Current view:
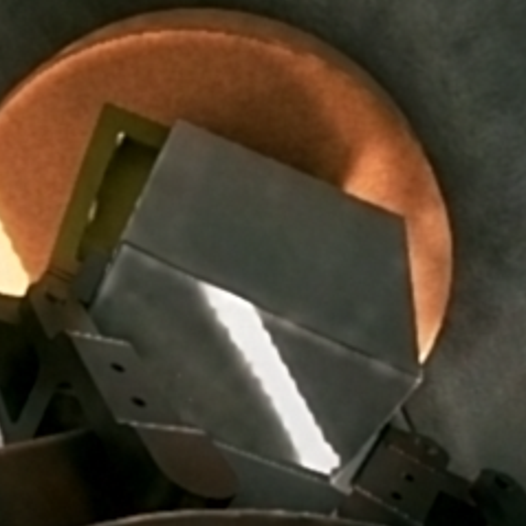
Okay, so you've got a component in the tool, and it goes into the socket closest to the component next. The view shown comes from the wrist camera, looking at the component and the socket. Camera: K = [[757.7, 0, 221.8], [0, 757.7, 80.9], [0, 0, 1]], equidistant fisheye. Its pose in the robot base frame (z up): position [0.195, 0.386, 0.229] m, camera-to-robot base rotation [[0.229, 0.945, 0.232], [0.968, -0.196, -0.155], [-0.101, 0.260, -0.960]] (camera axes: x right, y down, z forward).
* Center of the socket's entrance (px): [192, 280]
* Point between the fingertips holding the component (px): [221, 344]
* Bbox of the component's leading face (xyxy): [94, 116, 406, 391]
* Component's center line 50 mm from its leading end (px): [225, 374]
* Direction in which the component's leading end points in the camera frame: [0.10, -0.28, 0.95]
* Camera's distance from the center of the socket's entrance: 23.6 cm
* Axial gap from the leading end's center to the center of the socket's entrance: 9 mm
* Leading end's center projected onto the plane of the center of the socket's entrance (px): [245, 253]
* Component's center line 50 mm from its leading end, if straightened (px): [226, 370]
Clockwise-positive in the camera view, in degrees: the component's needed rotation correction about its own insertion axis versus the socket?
-2.1°
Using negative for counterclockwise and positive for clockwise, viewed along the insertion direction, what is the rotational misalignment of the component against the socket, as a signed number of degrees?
+2.1°
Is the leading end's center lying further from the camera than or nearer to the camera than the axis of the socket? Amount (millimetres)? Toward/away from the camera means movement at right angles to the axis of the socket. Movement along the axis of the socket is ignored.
Nearer, 13 mm
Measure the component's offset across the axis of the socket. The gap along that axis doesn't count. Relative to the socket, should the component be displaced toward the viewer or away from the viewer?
Away from the viewer
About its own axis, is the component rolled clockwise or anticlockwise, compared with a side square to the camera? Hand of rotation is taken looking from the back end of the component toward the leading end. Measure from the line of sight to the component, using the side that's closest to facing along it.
Clockwise
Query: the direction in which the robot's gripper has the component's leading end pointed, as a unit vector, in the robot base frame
[-0.02, 0.01, -1.00]
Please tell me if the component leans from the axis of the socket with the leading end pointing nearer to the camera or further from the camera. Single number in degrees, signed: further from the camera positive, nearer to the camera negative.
-1.4
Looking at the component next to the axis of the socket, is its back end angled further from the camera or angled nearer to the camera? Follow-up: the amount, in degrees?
Further, 1.4°
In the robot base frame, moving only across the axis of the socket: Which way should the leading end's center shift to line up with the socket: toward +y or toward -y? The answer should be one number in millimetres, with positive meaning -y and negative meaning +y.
+18
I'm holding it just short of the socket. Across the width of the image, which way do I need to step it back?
To the left.
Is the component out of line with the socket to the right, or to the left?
right
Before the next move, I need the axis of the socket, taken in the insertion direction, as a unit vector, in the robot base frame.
[0.00, 0.00, -1.00]
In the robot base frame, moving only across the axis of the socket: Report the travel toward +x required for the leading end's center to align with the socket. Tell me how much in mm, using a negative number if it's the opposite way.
+7
